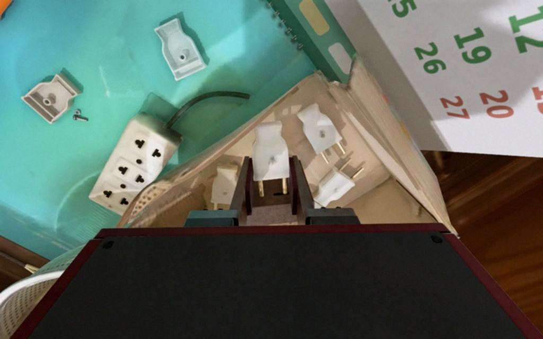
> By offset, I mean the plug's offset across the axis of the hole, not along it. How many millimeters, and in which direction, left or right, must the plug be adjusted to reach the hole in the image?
11 mm, right

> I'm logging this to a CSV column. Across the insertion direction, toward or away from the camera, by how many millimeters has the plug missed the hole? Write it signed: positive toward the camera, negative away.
3
